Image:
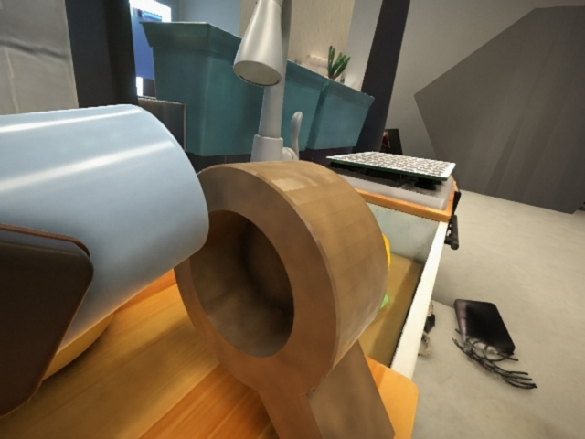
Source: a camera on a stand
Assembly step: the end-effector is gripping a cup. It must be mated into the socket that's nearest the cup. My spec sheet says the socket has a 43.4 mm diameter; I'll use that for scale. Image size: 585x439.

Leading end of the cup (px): x=161, y=183
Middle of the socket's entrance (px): x=233, y=284
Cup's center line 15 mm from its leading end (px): x=98, y=208
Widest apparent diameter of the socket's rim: 155 px
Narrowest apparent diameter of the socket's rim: 91 px
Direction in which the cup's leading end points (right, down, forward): [0.61, -0.44, 0.66]
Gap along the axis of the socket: 11.4 mm
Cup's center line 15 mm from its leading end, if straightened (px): x=92, y=190
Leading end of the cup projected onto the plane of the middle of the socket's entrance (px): x=200, y=179
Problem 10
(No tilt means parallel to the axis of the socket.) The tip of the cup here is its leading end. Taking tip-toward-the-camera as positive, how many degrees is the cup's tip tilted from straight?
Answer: 6.6 degrees
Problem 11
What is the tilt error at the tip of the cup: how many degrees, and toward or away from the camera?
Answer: 6.6° toward the camera
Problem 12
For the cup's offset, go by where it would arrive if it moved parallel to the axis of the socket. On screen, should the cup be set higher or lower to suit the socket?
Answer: lower
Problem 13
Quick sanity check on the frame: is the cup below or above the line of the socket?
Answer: Above
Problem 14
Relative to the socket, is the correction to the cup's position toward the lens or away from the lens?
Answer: Toward the lens
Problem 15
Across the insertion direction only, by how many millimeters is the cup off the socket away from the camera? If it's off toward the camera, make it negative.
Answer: +0.8 mm
